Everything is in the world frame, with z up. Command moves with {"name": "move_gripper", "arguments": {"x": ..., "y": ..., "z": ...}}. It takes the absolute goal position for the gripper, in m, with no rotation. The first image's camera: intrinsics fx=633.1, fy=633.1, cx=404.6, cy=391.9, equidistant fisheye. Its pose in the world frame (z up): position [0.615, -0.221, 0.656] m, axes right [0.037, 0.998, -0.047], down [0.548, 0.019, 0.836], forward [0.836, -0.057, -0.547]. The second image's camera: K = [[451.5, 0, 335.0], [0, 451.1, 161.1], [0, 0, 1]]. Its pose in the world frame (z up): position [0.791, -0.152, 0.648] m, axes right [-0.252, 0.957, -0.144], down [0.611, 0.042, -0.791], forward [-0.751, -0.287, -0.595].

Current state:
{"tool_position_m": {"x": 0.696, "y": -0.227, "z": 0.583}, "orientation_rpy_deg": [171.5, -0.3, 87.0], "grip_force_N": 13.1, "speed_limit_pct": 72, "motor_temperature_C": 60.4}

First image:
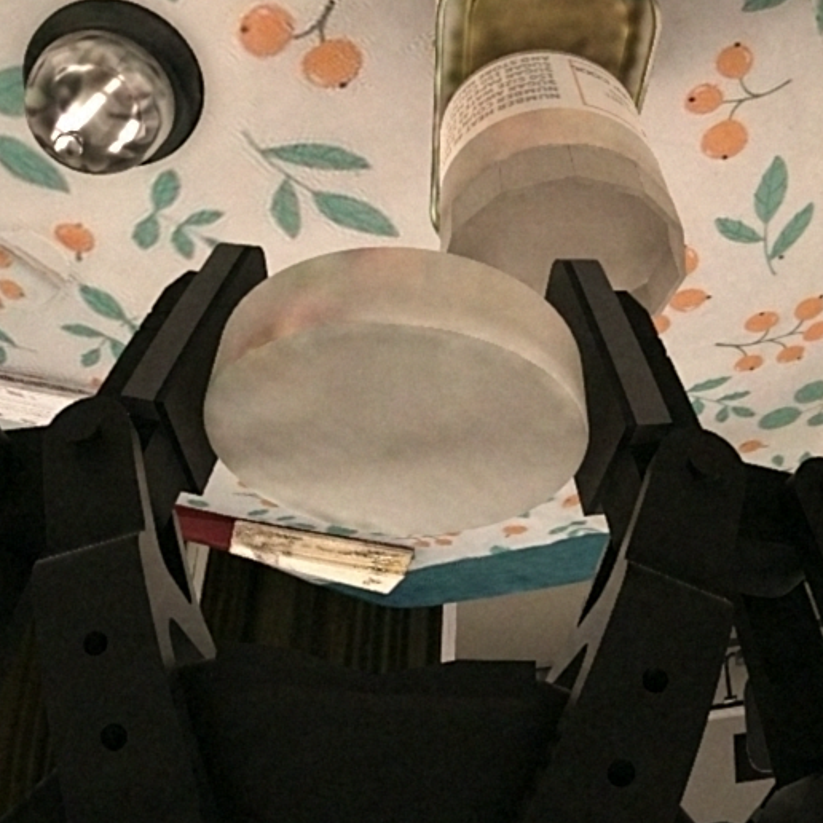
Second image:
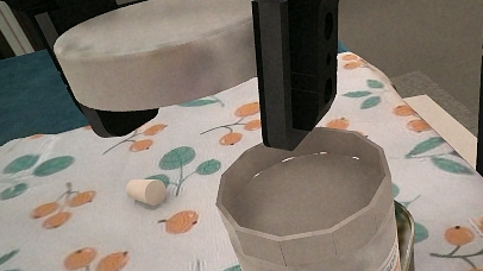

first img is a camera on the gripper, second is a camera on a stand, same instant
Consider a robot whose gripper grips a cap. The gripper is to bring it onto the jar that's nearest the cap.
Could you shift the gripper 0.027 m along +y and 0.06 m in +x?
{"name": "move_gripper", "arguments": {"x": 0.756, "y": -0.200, "z": 0.583}}
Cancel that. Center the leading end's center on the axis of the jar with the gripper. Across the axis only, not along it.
{"name": "move_gripper", "arguments": {"x": 0.703, "y": -0.197, "z": 0.583}}
